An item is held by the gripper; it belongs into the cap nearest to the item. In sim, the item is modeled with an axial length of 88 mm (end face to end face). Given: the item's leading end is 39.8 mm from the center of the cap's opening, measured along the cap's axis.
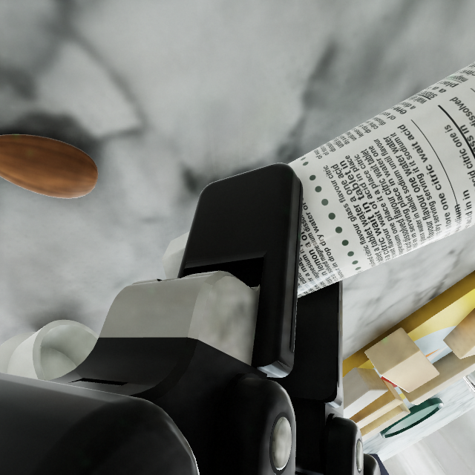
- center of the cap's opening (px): (80, 363)
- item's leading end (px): (191, 282)
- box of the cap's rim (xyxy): [39, 324, 114, 408]
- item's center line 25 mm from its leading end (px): (276, 241)
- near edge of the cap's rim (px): (49, 386)
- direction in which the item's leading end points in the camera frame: [-0.86, 0.43, 0.28]
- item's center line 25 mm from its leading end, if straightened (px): (268, 224)
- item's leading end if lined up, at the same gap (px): (192, 280)
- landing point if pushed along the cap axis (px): (77, 366)

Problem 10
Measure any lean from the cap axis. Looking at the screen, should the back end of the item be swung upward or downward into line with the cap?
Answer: upward

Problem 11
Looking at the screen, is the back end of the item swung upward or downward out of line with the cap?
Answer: downward

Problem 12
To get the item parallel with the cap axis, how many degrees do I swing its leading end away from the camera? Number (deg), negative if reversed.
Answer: -10

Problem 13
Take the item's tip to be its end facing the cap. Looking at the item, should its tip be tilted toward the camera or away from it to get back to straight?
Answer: toward

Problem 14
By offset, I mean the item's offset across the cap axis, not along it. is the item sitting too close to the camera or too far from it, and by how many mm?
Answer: too close to the camera, 1.5 mm

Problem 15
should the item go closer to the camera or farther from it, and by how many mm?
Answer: farther from the camera, 1.5 mm
